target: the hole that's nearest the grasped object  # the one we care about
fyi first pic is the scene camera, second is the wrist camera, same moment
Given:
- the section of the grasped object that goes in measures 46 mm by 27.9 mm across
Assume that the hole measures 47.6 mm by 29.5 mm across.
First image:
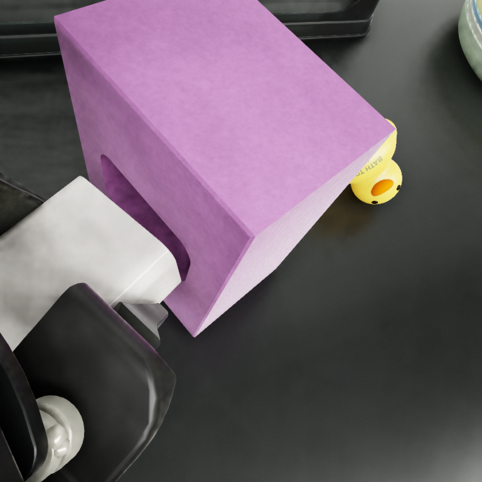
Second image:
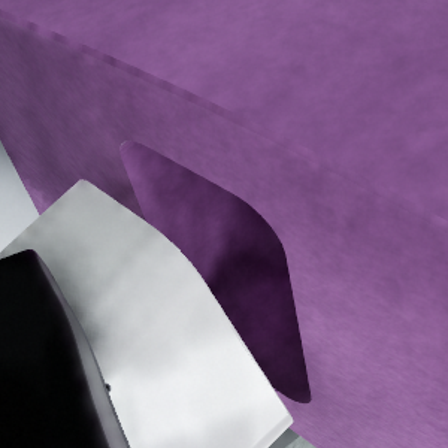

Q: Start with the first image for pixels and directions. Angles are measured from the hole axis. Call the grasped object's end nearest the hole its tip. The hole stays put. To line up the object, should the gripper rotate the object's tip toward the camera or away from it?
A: Rotate the tip 2° away from the camera.
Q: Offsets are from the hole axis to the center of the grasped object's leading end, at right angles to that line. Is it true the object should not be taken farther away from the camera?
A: Yes
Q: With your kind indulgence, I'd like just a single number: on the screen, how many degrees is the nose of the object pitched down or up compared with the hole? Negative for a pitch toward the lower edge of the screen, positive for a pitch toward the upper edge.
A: +8°
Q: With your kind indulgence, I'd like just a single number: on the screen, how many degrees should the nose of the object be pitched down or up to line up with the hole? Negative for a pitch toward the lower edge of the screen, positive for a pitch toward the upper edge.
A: -8°
